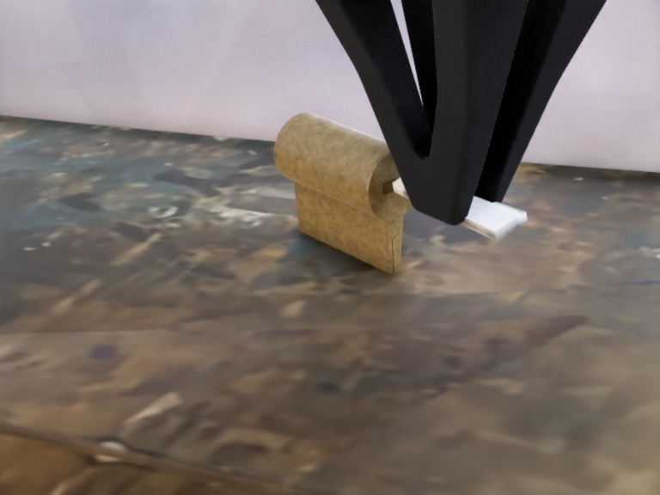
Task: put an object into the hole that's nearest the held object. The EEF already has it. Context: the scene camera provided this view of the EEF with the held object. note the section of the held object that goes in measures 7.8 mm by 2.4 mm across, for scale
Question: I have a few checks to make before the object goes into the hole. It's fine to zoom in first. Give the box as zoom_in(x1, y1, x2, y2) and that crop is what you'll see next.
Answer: zoom_in(330, 130, 430, 230)
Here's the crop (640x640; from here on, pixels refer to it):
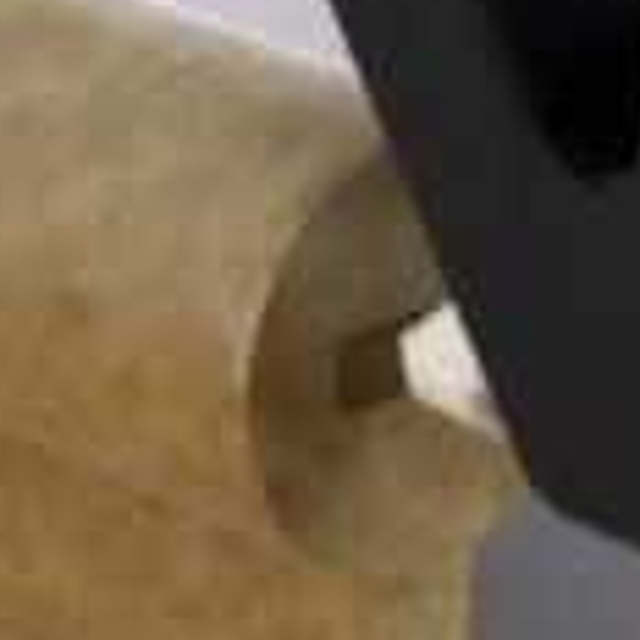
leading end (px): (446,324)
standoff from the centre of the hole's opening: 1.7 mm
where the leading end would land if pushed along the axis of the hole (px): (414,311)
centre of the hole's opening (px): (425,349)
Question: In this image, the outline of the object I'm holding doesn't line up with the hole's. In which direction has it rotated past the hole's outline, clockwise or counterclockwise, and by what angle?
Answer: Counterclockwise, 12°.
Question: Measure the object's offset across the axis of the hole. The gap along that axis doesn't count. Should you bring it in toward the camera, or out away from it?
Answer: Out away from it
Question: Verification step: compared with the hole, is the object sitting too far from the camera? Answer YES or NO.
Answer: NO
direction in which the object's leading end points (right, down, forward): [-0.58, -0.29, 0.76]
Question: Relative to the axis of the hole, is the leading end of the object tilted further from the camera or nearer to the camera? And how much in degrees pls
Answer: further, 4 degrees
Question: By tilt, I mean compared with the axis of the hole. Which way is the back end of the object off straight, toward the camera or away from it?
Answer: Toward the camera, by 4°.
